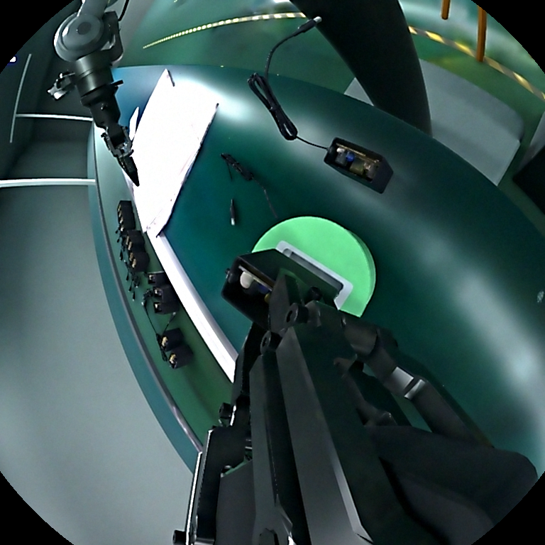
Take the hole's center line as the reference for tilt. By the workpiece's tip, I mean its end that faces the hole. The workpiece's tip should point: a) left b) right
a
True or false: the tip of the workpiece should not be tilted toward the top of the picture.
True
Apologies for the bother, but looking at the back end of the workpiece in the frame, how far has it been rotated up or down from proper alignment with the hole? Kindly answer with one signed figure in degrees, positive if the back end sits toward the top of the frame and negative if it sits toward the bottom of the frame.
-8°
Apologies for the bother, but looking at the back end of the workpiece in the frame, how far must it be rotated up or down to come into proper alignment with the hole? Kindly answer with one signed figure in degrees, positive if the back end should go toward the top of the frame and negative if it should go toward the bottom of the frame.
+8°
